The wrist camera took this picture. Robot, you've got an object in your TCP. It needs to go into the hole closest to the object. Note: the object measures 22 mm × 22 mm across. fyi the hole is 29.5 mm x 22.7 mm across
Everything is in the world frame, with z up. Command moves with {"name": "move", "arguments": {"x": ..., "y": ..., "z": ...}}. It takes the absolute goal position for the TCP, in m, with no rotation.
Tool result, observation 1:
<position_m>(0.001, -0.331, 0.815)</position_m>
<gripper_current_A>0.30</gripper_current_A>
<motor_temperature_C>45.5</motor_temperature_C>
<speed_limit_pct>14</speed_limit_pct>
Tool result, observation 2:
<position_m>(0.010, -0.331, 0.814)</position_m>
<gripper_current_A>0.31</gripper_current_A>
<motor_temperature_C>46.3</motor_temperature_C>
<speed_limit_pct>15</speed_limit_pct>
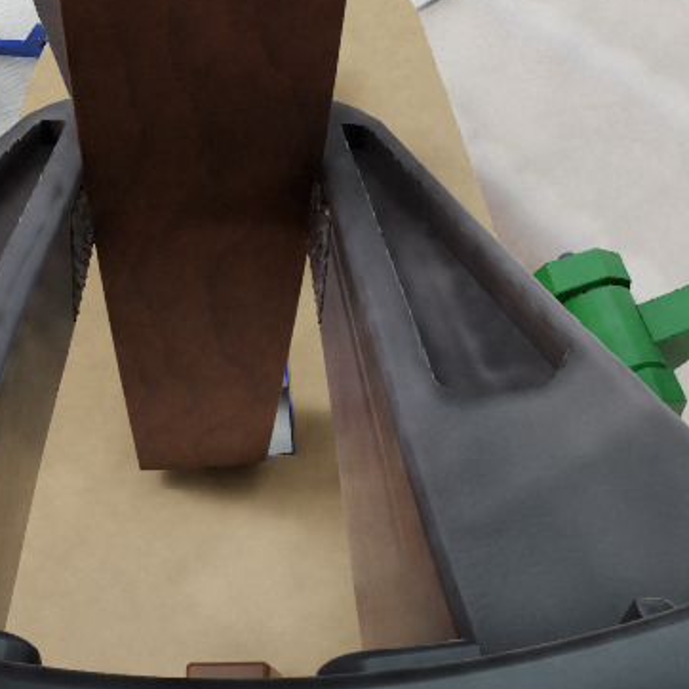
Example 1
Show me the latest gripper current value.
0.31 A
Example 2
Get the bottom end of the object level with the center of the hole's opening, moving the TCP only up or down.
{"name": "move", "arguments": {"x": 0.010, "y": -0.331, "z": 0.810}}
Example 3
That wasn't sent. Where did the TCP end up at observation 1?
(0.001, -0.331, 0.815)
